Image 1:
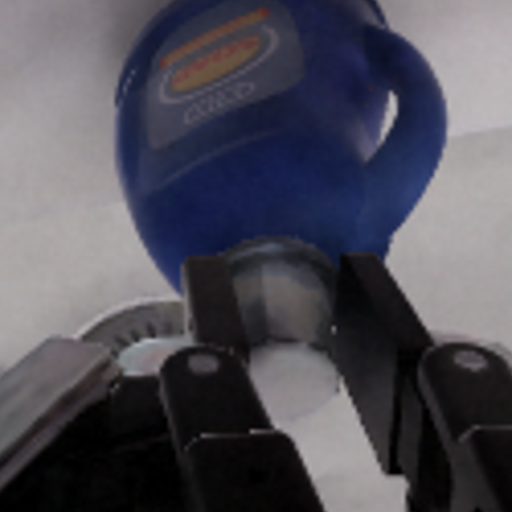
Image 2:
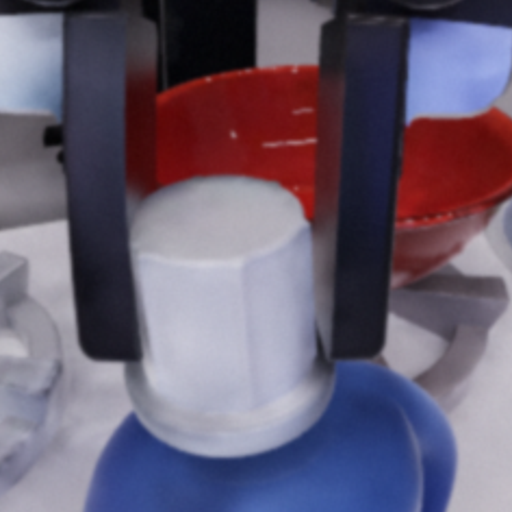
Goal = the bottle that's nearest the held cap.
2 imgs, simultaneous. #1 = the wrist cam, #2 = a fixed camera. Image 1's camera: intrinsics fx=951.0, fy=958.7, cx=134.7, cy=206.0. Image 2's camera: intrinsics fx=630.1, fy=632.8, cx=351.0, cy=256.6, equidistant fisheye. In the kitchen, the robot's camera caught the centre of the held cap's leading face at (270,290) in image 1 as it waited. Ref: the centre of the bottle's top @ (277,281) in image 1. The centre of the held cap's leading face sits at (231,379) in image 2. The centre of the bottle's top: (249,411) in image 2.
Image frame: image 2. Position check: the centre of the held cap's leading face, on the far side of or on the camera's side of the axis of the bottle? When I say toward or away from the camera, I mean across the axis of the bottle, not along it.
Far side
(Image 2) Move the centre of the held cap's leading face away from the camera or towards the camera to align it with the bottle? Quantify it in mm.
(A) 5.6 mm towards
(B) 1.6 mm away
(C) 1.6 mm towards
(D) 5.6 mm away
C
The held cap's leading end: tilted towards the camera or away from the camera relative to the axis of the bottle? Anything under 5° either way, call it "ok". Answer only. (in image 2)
ok
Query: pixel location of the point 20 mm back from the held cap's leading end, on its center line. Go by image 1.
(279,366)
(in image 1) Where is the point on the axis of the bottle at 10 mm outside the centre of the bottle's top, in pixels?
(284,316)
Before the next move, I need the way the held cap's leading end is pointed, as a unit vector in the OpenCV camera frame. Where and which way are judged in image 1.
[0.04, -0.58, 0.82]
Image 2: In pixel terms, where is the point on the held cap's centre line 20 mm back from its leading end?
(216,243)
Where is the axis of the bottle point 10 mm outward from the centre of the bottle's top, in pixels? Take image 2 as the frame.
(245,353)
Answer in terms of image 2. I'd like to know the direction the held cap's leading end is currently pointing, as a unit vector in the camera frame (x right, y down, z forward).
[-0.03, 0.84, 0.54]
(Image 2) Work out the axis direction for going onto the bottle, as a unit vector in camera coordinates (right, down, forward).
[-0.06, 0.84, 0.54]
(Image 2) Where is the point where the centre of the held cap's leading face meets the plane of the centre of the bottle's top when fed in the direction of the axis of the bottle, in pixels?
(233,403)
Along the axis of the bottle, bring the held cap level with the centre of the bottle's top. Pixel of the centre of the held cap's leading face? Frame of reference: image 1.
(267,275)
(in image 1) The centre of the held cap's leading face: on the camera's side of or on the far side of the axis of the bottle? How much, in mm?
Camera's side, 1.9 mm
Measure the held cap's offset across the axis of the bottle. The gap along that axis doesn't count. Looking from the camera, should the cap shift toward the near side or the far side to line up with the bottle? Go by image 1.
Far side
